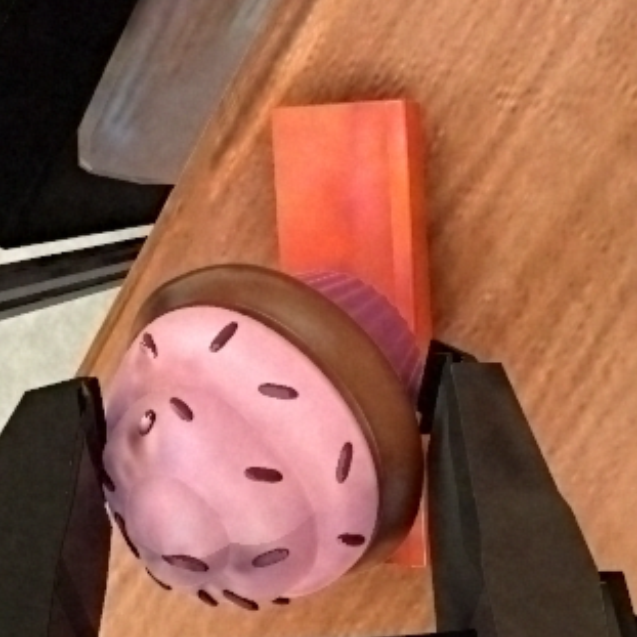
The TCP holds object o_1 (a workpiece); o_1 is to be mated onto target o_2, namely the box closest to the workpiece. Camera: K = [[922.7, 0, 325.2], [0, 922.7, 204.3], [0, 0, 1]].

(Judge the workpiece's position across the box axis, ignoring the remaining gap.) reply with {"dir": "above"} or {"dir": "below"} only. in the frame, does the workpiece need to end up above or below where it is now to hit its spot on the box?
{"dir": "below"}
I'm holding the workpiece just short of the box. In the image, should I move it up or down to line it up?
down
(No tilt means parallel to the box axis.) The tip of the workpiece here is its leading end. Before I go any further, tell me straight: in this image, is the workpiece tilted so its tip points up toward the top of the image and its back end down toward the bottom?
Yes
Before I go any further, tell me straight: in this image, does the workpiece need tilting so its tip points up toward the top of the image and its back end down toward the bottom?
No
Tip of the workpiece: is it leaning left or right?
Right.
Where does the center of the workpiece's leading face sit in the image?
(344, 350)
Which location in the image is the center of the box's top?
(348, 335)
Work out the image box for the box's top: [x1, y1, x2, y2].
[268, 97, 429, 568]
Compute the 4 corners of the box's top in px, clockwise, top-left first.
(268, 107), (405, 97), (429, 568), (294, 557)
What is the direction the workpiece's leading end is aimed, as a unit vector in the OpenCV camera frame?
[0.49, -0.32, 0.81]
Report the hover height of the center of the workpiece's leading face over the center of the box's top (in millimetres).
22.8 mm
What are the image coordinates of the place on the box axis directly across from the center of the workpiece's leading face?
(311, 361)
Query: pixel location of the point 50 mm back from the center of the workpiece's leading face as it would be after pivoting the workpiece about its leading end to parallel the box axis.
(227, 438)
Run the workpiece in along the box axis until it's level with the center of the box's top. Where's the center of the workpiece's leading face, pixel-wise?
(377, 325)
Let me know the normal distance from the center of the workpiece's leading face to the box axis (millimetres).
6.5 mm
